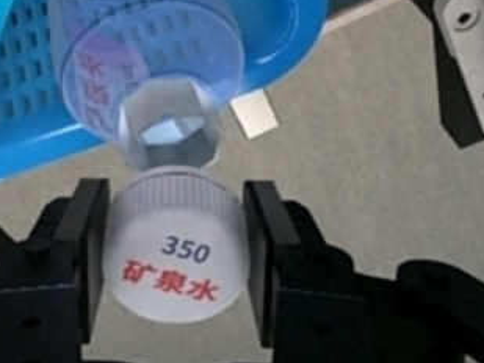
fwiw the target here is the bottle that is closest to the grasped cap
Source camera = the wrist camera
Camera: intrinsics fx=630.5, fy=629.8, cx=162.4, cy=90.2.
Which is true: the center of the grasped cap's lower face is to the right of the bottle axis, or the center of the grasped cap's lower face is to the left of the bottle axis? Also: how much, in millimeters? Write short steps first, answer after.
Leading end at (175, 222), bottle at (176, 149)
Gap along the axis ≈ 20.7 mm
Pushed straight on, it lands at (158, 159)
Its miss has a component of 19.5 px left
Scale that way ≈ 3.8 px/mm
Offset = 19.5 / 3.8 = 5.1 mm
Answer: Left, 5.1 mm

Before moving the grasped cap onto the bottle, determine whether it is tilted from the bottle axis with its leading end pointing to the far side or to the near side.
Far side

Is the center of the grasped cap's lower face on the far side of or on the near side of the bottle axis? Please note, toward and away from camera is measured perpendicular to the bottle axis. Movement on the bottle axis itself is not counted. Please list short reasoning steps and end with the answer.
Leading end at (175, 222), bottle at (176, 149)
Gap along the axis ≈ 20.7 mm
Pushed straight on, it lands at (158, 159)
Its miss has a component of 5.0 px to the far side
Scale that way ≈ 2.52 px/mm
Offset = 5.0 / 2.52 = 2.0 mm
Answer: Far side

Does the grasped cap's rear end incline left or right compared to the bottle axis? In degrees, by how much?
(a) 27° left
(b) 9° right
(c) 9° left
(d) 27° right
c
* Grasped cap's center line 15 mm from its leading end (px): (176, 265)
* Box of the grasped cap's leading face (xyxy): [107, 164, 244, 274]
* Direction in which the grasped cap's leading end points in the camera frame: [0.01, -0.45, 0.89]
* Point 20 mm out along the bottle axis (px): (194, 209)
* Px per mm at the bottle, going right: 3.8
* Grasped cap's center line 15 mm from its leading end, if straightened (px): (190, 276)
